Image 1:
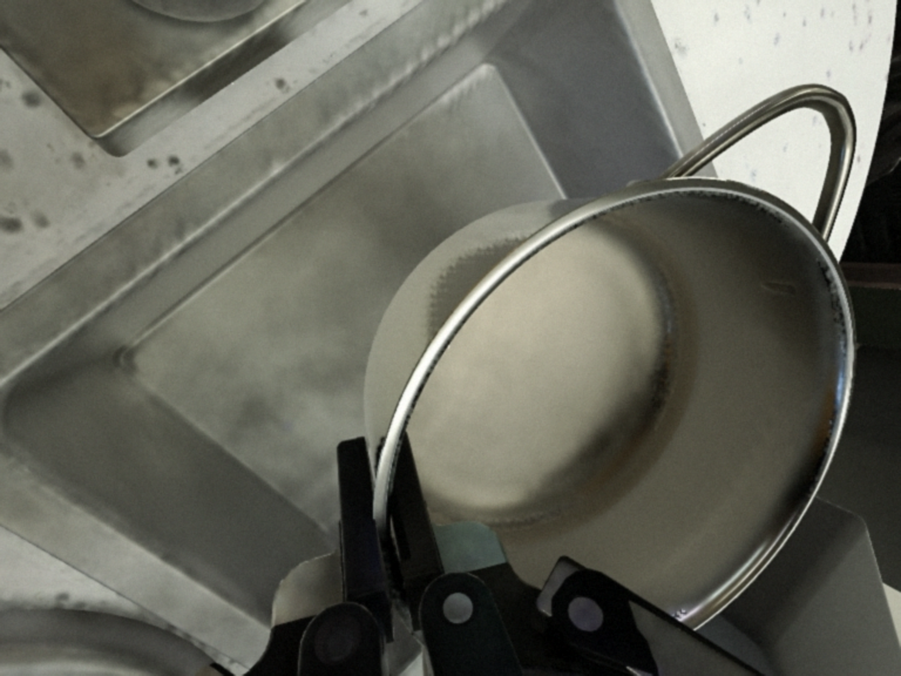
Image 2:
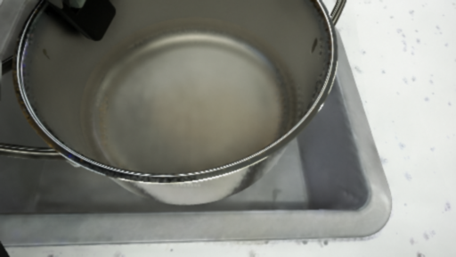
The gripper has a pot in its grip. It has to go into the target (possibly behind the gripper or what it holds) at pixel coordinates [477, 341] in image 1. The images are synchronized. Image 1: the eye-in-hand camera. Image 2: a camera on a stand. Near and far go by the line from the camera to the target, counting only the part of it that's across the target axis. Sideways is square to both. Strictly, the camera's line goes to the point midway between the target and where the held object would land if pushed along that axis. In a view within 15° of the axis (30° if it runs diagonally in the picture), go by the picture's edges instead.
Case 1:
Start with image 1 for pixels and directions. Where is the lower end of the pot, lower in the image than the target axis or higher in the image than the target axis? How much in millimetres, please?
Lower, 3.3 mm
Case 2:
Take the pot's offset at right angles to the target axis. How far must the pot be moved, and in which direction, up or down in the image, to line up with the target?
3.3 mm up
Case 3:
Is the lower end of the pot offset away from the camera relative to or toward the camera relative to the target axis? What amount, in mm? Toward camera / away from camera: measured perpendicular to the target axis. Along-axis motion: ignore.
Away, 19.8 mm
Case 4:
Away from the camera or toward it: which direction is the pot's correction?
Toward the camera.
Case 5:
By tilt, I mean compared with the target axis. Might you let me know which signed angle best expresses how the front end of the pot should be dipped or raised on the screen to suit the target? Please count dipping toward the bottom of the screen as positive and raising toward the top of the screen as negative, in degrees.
+8°
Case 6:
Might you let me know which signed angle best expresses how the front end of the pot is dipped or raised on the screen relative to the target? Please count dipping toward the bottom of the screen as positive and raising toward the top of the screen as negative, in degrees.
-8°
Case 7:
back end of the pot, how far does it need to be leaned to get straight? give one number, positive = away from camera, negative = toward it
+2°
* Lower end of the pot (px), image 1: (528, 374)
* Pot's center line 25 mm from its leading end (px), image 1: (566, 404)
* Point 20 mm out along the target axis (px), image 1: (506, 353)
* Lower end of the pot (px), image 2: (193, 108)
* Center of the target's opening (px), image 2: (184, 89)
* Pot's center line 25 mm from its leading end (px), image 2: (189, 83)
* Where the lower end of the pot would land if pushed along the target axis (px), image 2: (192, 115)
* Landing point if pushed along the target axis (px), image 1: (516, 368)
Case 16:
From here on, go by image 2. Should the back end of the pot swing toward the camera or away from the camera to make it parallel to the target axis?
Away
